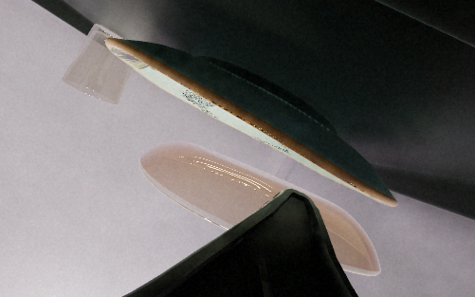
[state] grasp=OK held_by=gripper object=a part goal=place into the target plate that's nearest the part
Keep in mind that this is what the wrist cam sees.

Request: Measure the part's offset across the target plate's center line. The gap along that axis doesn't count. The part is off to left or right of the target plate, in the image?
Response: Right
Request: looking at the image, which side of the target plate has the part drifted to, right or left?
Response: right
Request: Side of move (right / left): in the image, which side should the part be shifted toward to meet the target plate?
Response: Left
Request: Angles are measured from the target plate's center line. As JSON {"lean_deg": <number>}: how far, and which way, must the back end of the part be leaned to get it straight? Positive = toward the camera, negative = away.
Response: {"lean_deg": -5}
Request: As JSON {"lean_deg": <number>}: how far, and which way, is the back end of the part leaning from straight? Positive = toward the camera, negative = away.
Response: {"lean_deg": 5}
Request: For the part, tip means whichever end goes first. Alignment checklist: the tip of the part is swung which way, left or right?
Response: left
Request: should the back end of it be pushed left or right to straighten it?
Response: left
